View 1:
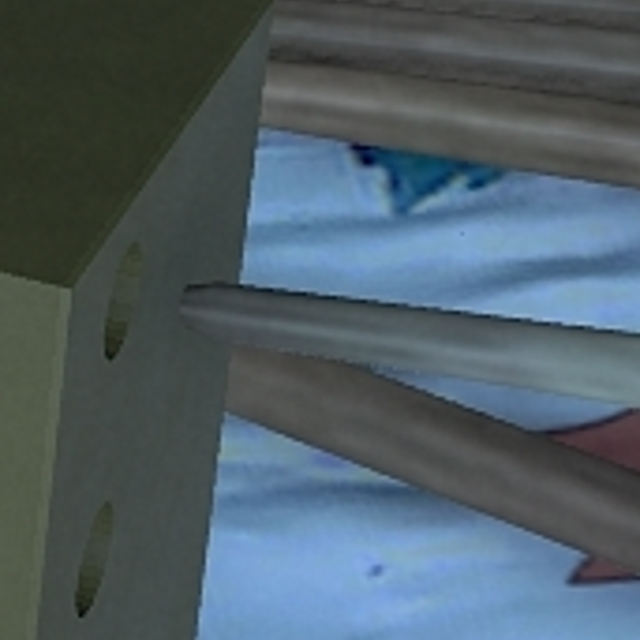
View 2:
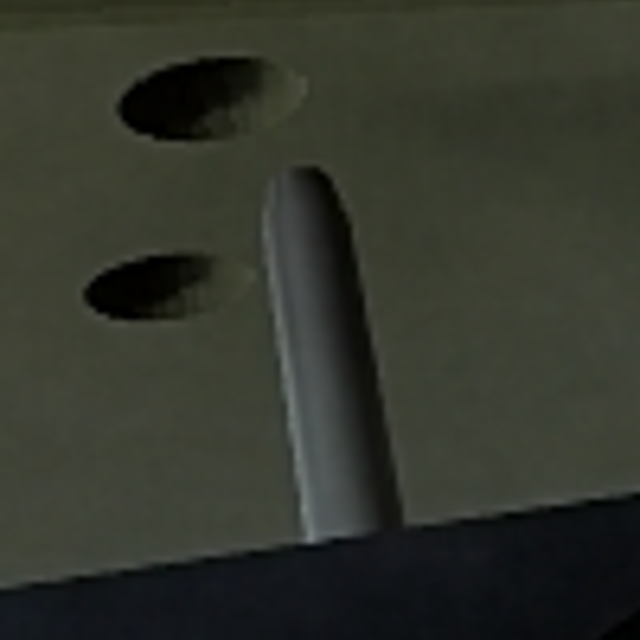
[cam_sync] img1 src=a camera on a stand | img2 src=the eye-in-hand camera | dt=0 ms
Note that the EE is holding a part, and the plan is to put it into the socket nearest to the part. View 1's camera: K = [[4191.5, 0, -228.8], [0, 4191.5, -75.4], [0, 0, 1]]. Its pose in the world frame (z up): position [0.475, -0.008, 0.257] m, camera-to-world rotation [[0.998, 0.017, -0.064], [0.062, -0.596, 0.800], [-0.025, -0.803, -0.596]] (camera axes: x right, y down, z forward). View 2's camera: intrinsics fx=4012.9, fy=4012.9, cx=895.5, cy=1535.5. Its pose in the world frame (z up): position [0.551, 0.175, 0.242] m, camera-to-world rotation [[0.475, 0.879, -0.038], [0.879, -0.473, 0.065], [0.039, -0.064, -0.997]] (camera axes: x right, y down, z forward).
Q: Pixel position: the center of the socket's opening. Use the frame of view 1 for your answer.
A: [123, 300]
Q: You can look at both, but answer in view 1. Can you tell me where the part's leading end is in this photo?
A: [185, 306]
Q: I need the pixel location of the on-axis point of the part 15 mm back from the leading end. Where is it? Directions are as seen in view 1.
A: [418, 339]
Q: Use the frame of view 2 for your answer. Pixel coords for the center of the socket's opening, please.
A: [212, 100]
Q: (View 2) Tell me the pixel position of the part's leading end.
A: [299, 184]
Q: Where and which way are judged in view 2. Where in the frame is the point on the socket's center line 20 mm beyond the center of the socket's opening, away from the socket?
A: [294, 576]
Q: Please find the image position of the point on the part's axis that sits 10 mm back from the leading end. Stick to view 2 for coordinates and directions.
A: [335, 407]
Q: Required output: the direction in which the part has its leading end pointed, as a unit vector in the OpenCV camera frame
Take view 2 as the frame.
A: [-0.17, -0.97, 0.18]
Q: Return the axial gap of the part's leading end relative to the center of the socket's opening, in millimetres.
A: 3.3
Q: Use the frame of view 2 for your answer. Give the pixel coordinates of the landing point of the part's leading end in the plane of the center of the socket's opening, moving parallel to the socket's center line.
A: [286, 108]
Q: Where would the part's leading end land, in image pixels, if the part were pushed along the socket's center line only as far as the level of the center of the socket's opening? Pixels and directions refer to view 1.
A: [136, 294]
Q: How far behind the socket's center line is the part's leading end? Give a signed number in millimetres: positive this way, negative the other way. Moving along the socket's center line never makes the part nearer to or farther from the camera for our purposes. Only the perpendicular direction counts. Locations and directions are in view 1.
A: 3.3
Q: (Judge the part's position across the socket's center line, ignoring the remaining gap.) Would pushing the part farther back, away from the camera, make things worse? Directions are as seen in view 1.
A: Yes
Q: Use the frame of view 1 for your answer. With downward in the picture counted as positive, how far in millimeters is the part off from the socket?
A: -0.6 mm
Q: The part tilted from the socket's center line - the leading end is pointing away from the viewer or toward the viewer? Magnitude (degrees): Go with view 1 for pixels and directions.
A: 5 degrees away
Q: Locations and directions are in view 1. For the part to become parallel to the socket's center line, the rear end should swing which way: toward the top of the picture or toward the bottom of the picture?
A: down
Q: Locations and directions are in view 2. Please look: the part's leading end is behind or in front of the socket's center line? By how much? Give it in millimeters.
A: 1.7 mm behind
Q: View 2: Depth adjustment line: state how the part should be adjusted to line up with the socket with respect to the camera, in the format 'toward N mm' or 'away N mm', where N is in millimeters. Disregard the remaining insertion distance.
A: toward 1.7 mm
